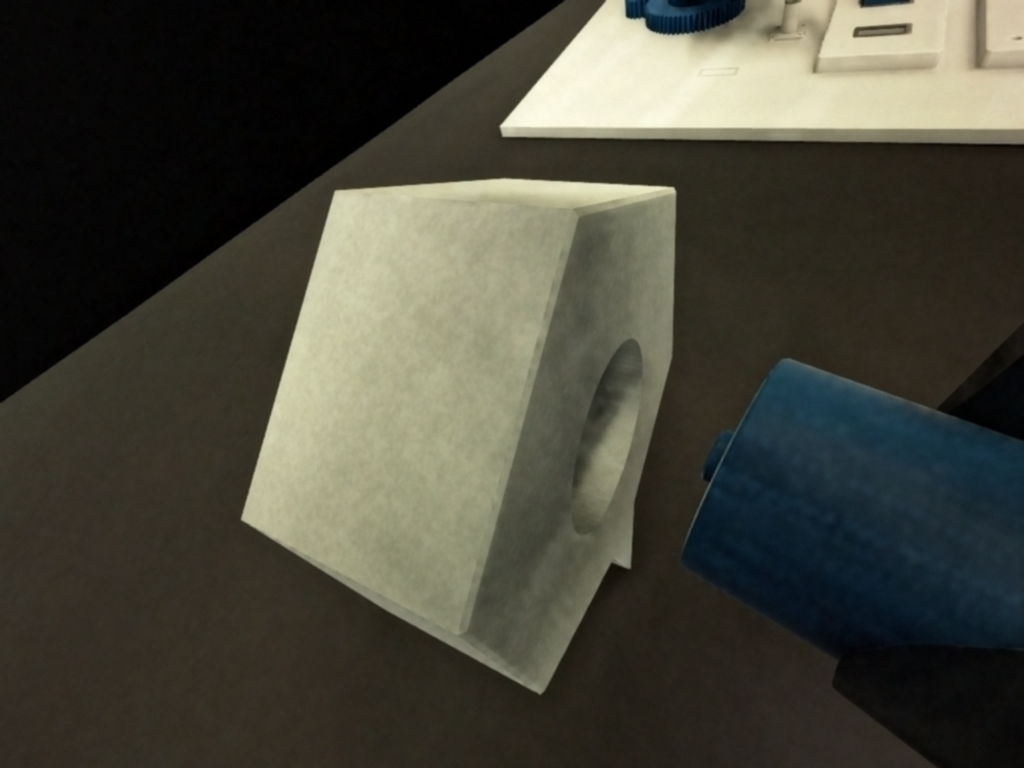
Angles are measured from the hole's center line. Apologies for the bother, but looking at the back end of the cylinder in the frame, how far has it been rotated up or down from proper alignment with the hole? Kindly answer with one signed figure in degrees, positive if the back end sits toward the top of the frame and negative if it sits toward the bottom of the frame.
-11°
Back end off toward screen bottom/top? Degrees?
Toward screen bottom, 11°
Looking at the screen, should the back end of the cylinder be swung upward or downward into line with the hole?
upward
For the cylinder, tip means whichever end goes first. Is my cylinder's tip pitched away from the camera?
Yes.
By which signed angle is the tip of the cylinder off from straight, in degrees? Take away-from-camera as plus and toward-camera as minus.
+3°
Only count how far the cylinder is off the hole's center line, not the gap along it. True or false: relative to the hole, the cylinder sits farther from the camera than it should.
False
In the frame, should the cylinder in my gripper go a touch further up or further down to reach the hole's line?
down
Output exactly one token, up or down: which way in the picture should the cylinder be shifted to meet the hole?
down
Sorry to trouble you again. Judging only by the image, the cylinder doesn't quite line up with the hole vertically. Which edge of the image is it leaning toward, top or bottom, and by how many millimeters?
Top, 1.9 mm
